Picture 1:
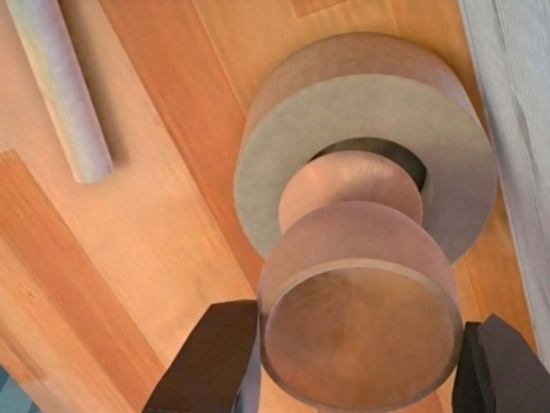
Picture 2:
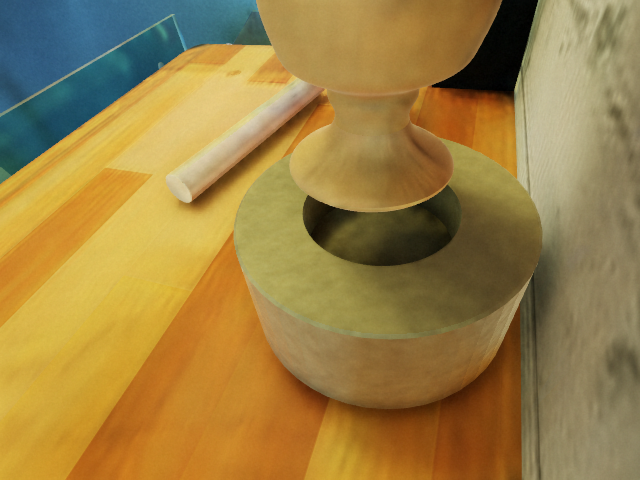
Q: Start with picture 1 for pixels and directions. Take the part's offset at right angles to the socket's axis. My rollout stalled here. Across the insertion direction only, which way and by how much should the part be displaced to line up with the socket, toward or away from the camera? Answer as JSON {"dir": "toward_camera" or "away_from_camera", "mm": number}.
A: {"dir": "away_from_camera", "mm": 2.4}
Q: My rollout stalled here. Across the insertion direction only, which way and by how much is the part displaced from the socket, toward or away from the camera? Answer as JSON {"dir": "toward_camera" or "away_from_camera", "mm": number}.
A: {"dir": "toward_camera", "mm": 2.4}
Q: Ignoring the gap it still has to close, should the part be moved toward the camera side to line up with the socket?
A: No
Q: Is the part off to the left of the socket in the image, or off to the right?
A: It's off to the left.
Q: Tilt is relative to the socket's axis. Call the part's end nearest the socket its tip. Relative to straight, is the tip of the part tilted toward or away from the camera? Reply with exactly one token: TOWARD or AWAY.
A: AWAY
